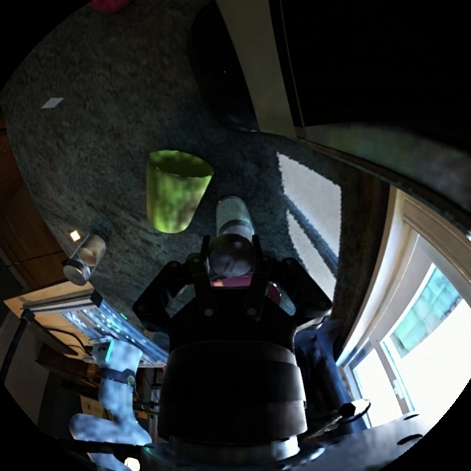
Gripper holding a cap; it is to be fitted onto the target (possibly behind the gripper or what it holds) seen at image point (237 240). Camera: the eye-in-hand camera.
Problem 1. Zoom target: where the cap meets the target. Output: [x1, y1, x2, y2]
[180, 200, 280, 300]
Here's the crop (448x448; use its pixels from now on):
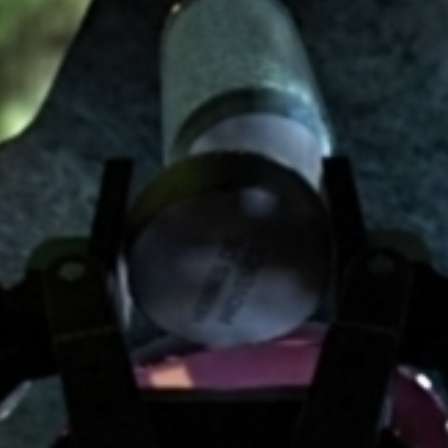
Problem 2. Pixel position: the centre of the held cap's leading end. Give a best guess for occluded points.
(227, 233)
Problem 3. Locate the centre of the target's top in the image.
(255, 180)
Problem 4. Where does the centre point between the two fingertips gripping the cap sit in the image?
(226, 183)
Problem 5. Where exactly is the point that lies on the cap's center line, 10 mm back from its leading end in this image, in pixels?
(228, 262)
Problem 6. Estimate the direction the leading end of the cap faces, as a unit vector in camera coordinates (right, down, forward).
[-0.04, -0.55, 0.83]
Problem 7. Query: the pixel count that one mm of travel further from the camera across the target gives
3.4
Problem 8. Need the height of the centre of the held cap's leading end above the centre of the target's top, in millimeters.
22.4
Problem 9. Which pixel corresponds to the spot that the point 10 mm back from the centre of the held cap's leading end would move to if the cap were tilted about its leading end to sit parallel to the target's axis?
(230, 262)
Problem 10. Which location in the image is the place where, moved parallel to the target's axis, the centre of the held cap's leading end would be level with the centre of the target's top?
(220, 176)
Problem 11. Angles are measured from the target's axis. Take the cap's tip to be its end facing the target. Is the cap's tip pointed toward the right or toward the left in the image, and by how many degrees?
Toward the right, 3°
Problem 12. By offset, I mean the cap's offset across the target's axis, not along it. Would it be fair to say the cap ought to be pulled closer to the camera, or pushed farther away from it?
pushed
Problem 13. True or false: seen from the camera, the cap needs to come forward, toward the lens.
False
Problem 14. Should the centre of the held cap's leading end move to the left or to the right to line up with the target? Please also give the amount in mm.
8.2 mm right
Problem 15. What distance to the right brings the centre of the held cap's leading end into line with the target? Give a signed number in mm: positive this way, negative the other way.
8.2
